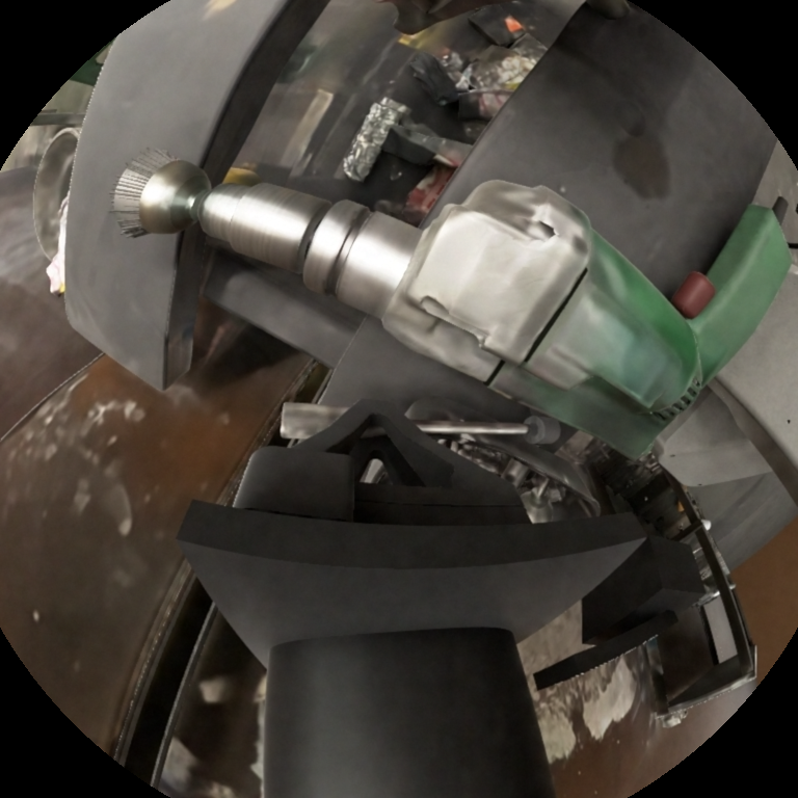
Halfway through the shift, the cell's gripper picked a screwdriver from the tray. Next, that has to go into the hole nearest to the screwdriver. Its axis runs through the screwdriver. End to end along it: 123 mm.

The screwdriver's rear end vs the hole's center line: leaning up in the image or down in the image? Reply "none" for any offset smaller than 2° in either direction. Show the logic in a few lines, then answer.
Leading end at (528, 428)
50 mm back along its center line: (444, 426)
If it were straight, that would be at (467, 425)
The difference has a component of 2.3 px down in the image
At about 2.25 px/mm, that's 2.3 / 2.25 = 1.0 mm
Its rear end leans asin(1.0 / 50) = 1° that way, so its leading end points up in the image
Answer: none
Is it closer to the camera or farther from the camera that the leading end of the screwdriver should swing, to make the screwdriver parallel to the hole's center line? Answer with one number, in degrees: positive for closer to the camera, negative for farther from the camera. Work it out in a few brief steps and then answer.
If it were straight, the screwdriver would be seen about 31° from end-on
It's seen about 51° from end-on
Its rear end leans 51 - 31 = 20° farther from the camera, so its leading end points closer to the camera
Answer: -20
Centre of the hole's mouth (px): (532, 429)
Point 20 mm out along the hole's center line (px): (513, 428)
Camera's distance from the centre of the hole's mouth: 17.8 cm
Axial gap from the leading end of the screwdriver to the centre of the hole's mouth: 4.0 mm
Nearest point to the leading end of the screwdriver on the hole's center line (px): (529, 429)
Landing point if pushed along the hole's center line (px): (532, 429)
